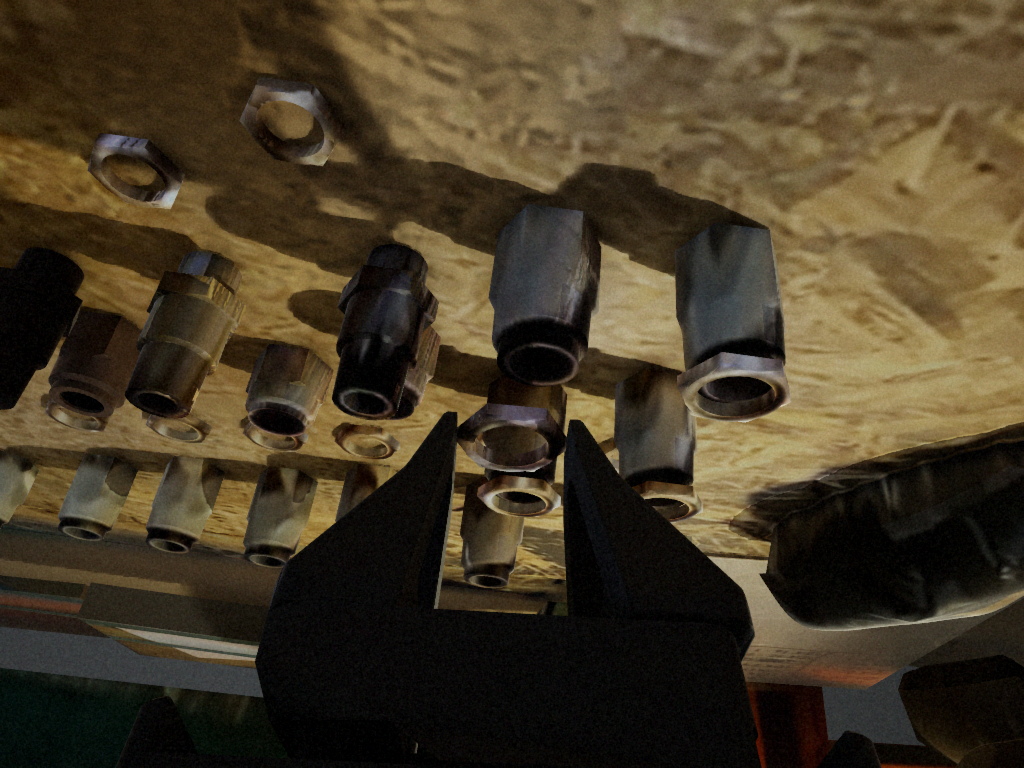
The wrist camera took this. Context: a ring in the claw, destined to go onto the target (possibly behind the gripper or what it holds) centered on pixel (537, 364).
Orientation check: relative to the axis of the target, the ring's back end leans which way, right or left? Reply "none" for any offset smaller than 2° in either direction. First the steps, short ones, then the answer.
Leading end at (511, 433)
10 mm back along its center line: (510, 467)
If it were straight, that would be at (508, 469)
The difference has a component of 2.2 px right
At about 4.0 px/mm, that's 2.2 / 4.0 = 0.6 mm
Its back end leans asin(0.6 / 10) = 3° that way, so its leading end points left
Answer: Right
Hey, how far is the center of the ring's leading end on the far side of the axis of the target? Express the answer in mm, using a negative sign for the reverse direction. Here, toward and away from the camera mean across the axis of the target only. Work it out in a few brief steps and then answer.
Leading end at (511, 433), target at (537, 364)
Gap along the axis ≈ 14.9 mm
Pushed straight on, it lands at (517, 385)
Its miss has a component of 22.6 px farther from the camera
Scale that way ≈ 2.06 px/mm
Offset = 22.6 / 2.06 = 11.0 mm
Answer: 11.0
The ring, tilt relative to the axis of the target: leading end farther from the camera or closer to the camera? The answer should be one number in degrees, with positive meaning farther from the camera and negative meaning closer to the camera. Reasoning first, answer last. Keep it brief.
Leading end at (511, 433)
10 mm back along its center line: (510, 467)
If it were straight, that would be at (508, 469)
The difference has a component of 1.5 px closer to the camera
At about 1.73 px/mm, that's 1.5 / 1.73 = 0.9 mm
Its back end leans asin(0.9 / 10) = 5° that way, so its leading end points farther from the camera
Answer: 5
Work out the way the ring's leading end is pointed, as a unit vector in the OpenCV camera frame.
[0.04, -0.80, 0.60]
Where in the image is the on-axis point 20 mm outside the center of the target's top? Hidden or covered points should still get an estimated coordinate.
(531, 433)
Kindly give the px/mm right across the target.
3.9
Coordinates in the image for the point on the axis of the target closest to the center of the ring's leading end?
(532, 415)
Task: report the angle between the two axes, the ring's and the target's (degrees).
6°
